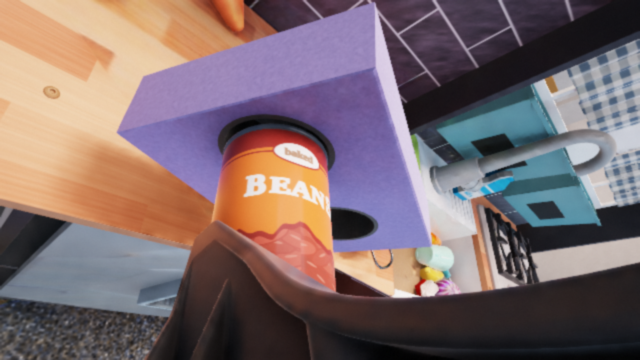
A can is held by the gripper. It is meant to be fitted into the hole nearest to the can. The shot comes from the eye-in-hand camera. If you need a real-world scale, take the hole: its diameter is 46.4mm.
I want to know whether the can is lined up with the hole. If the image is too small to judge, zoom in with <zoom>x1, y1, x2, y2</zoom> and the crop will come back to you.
<zoom>160, 70, 400, 310</zoom>
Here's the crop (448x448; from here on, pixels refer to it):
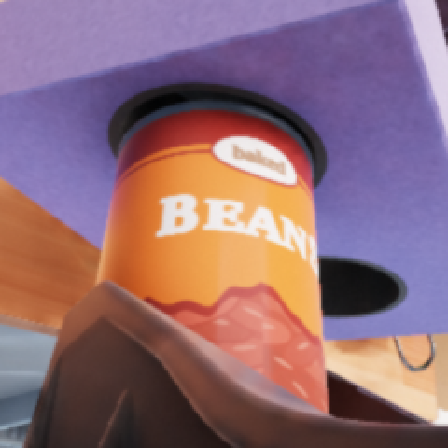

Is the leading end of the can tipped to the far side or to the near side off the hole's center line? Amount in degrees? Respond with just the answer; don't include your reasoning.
Far side, 8°

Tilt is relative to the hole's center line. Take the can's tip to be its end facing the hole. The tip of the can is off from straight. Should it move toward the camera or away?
toward

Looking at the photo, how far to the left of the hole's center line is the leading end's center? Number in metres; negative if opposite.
0.0000
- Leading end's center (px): [216, 169]
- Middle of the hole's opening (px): [218, 156]
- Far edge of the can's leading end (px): [208, 225]
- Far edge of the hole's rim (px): [210, 205]
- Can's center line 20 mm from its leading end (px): [212, 240]
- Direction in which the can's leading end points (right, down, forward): [-0.04, -0.79, 0.61]
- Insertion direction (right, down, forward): [0.07, -0.86, 0.51]
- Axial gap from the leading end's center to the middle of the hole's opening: 0.0040 m
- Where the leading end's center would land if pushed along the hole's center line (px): [218, 156]
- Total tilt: 9°
